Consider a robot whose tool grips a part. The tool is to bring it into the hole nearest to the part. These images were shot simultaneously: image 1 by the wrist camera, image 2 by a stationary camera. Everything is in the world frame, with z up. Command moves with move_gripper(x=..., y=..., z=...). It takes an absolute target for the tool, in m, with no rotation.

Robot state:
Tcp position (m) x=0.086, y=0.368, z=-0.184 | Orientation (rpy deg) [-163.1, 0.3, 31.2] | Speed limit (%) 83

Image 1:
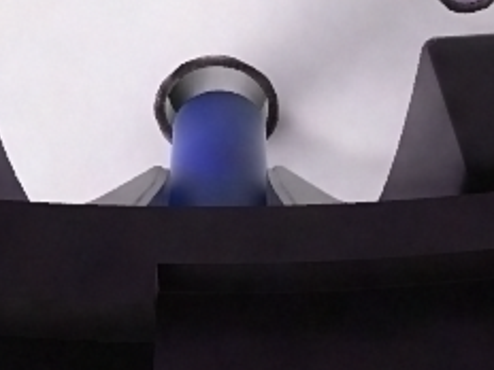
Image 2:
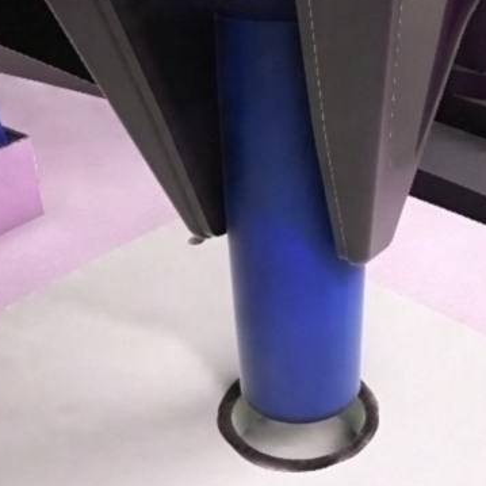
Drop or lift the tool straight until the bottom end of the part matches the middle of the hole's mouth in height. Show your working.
Now at x=0.086, y=0.368, z=-0.184
Move by x=0.000, y=0.000, z=-0.003
x: 0.086 + 0.000 = 0.086
y: 0.368 + 0.000 = 0.368
z: -0.184 - 0.003 = -0.187
=> move_gripper(x=0.086, y=0.368, z=-0.187)

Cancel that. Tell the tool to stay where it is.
move_gripper(x=0.086, y=0.368, z=-0.184)
